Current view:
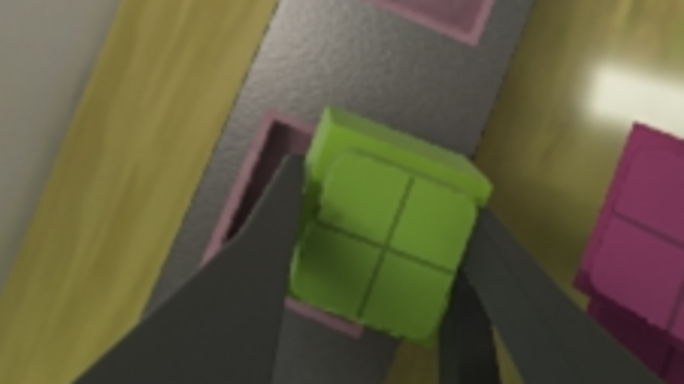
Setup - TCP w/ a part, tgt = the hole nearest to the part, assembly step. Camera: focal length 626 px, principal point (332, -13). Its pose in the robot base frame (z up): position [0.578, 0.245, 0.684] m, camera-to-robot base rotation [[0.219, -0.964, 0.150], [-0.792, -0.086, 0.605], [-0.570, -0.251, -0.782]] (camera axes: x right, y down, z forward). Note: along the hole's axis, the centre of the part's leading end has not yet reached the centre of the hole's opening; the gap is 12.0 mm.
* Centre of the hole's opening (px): (312, 220)
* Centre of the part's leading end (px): (369, 201)
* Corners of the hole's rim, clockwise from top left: (273, 118), (412, 178), (353, 325), (211, 262)
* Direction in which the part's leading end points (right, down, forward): [-0.05, 0.01, 1.00]
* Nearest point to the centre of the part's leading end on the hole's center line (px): (310, 235)
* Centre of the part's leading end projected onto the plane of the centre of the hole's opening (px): (366, 188)

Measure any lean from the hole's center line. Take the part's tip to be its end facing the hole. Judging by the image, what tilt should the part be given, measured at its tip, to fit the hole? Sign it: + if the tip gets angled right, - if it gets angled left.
3°

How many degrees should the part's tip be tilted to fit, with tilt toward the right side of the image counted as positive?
3°

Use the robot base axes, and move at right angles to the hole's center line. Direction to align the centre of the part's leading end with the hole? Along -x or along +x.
-x

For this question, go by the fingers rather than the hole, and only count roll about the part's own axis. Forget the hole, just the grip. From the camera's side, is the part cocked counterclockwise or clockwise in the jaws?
clockwise

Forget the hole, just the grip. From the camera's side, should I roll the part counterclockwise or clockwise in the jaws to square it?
counterclockwise

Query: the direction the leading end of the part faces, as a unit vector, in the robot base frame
[0.13, 0.64, -0.75]

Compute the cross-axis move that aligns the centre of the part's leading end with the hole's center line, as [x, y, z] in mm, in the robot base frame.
[-9.5, 8.8, 5.9]

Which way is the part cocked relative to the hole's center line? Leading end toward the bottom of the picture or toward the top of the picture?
Up

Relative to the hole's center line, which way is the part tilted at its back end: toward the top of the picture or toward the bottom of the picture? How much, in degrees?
6 deg down

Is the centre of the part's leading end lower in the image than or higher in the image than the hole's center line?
Higher

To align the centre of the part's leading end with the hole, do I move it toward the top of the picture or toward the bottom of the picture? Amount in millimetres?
7 mm down
